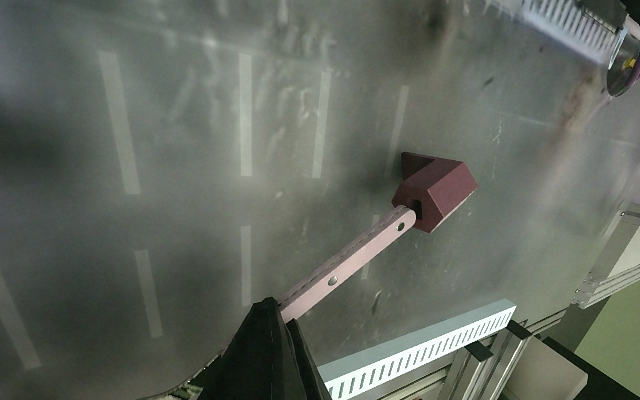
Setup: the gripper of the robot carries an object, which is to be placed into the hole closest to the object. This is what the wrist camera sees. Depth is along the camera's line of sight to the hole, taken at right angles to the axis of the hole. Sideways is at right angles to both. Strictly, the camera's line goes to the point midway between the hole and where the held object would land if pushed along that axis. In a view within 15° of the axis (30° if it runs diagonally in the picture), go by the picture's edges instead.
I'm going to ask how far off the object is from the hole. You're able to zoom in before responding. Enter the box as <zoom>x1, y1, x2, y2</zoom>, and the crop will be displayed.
<zoom>350, 180, 450, 280</zoom>
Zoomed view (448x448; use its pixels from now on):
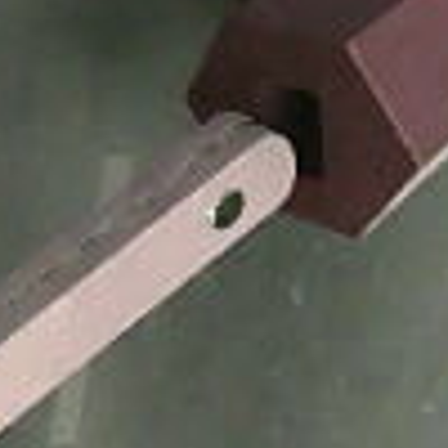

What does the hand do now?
Swing the object's rear end 15.3° towards the camera, pivoting on its leading end. Then guide it straight in.

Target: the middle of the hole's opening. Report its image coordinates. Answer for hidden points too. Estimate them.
x=289, y=129

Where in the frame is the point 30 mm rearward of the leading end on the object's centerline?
x=87, y=288

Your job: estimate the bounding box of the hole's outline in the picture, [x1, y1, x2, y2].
[253, 77, 324, 181]

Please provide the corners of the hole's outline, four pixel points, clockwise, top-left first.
x=253, y=77, x=319, y=94, x=324, y=181, x=262, y=161

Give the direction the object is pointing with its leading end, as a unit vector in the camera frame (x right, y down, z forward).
[0.80, -0.57, 0.17]

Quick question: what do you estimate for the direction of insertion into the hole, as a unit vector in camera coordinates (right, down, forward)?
[0.78, -0.46, 0.42]

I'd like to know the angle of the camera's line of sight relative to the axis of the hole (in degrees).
47.1°

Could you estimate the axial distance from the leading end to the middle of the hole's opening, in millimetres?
3.5 mm

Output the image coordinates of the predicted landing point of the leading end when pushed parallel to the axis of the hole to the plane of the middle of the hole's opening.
x=288, y=127

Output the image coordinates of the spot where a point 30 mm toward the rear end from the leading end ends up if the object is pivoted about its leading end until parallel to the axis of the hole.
x=107, y=272
